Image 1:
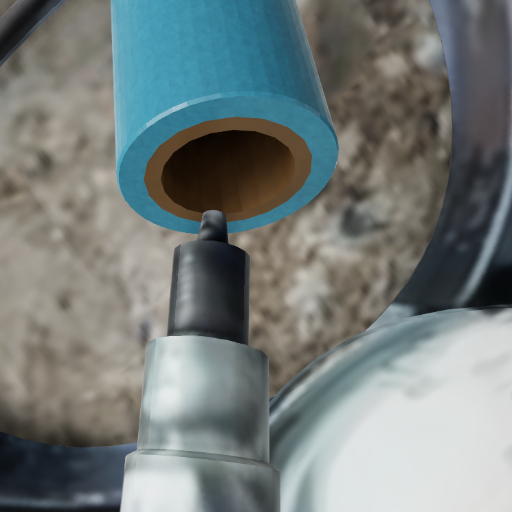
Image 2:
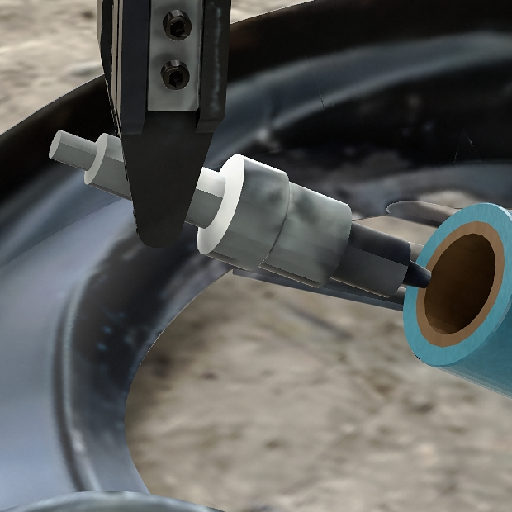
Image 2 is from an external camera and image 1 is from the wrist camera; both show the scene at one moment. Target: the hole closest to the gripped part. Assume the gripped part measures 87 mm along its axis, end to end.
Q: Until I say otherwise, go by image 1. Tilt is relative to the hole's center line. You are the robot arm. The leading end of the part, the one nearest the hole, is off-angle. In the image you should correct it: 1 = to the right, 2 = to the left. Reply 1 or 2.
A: 2

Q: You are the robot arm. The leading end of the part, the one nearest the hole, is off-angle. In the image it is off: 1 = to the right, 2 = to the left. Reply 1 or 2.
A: 1

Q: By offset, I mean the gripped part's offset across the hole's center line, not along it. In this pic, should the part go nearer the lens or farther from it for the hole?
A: Nearer

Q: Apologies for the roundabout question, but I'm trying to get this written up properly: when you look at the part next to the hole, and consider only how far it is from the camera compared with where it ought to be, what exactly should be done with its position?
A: Move it closer to the camera

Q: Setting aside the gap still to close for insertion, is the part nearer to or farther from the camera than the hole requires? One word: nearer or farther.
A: farther

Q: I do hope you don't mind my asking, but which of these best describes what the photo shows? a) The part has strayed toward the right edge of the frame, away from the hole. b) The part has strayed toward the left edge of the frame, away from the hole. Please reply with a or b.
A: b

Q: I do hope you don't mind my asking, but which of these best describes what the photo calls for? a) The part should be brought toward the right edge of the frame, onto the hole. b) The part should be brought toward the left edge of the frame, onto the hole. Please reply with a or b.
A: a

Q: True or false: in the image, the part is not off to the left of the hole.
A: False

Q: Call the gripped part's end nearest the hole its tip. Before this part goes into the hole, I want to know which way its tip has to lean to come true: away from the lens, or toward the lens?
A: Away from the lens

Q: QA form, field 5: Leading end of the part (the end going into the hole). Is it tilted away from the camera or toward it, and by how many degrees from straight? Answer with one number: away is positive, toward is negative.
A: -5°
